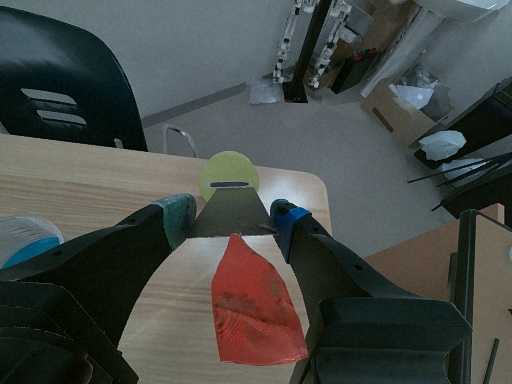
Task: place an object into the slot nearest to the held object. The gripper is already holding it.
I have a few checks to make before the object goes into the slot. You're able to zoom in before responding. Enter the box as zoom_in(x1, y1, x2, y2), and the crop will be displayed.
zoom_in(160, 130, 300, 270)
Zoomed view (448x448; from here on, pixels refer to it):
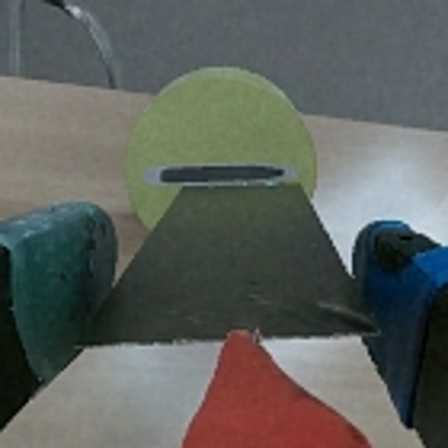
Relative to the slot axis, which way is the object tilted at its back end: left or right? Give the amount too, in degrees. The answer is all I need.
0°
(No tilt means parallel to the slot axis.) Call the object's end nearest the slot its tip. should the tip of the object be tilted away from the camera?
no
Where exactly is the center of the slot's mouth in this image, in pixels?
(222, 173)
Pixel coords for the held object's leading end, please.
(241, 185)
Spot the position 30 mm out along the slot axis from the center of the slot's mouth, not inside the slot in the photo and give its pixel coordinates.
(221, 195)
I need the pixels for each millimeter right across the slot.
2.5
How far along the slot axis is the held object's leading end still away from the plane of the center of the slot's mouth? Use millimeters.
Hard to tell at this size: probably 7 to 34 mm. A closer look would settle it.
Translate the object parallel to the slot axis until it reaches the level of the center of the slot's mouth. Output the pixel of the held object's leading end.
(241, 171)
